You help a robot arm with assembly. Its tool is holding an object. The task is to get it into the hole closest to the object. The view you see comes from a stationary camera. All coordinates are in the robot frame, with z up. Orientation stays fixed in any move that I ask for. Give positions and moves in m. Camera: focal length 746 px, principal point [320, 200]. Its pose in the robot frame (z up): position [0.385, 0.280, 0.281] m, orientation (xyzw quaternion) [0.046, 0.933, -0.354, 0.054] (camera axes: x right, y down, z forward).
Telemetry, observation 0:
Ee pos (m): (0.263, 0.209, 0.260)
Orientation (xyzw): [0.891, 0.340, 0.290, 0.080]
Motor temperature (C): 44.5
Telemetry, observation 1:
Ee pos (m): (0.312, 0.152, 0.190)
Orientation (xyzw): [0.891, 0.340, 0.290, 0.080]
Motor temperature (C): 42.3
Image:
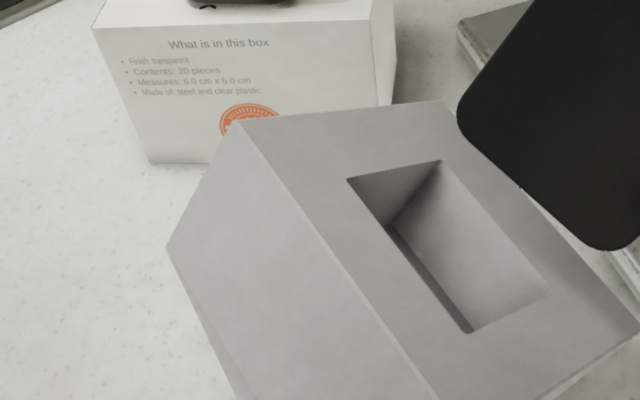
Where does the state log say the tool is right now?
(0.312, 0.152, 0.190)

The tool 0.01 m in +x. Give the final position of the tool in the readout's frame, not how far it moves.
(0.322, 0.152, 0.190)
